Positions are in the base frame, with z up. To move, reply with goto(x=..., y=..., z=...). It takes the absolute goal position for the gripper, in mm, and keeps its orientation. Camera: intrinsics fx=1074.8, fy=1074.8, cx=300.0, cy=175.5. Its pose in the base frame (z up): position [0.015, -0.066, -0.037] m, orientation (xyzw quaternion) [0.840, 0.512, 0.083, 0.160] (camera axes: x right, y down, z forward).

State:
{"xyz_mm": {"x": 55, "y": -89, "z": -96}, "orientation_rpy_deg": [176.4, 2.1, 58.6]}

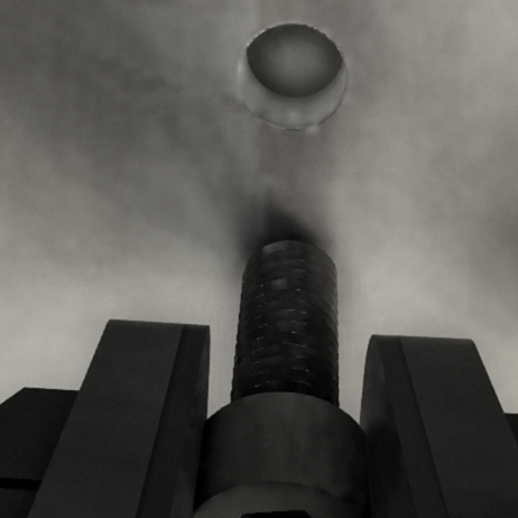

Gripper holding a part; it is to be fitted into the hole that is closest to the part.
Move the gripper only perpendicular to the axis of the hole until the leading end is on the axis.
goto(x=40, y=-81, z=-96)
